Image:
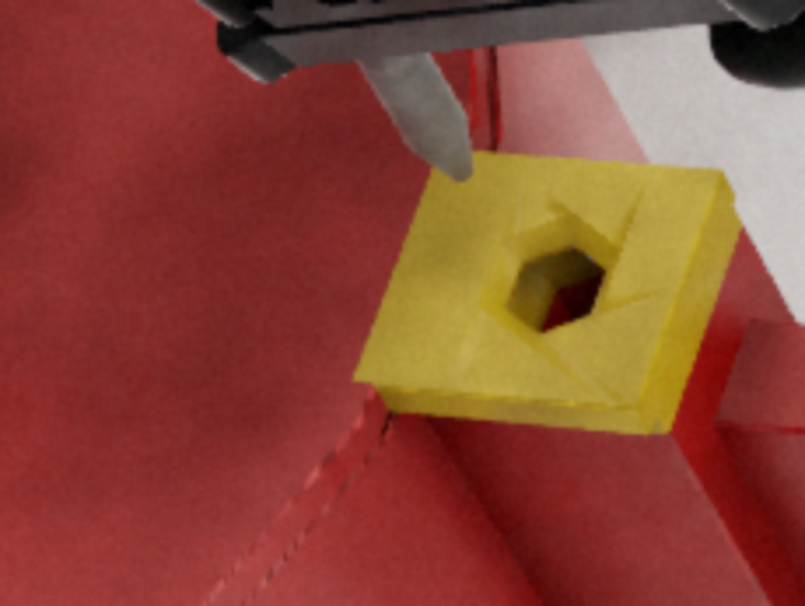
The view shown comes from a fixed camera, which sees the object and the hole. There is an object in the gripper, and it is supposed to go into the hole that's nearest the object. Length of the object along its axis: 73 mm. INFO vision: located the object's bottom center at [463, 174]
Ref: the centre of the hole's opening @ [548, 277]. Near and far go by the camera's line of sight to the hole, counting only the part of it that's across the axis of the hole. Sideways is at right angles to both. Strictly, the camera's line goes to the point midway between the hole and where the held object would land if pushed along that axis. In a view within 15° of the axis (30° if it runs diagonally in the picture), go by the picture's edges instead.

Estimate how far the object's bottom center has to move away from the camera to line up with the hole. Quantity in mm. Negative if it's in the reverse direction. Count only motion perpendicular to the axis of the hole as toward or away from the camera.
-3.5
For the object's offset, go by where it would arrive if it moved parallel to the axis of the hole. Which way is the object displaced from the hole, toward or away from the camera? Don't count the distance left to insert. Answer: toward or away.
away
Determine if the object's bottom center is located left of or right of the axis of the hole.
left
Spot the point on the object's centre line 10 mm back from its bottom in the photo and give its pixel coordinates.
[407, 82]
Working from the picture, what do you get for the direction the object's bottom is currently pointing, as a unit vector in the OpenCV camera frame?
[0.40, 0.48, 0.78]
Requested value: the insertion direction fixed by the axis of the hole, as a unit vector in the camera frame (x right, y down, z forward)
[0.40, 0.48, 0.78]
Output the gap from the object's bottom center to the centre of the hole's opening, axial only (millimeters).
8.5 mm
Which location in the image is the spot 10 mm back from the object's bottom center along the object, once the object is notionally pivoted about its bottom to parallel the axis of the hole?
[408, 81]
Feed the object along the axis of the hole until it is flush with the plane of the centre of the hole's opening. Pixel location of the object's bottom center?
[509, 251]
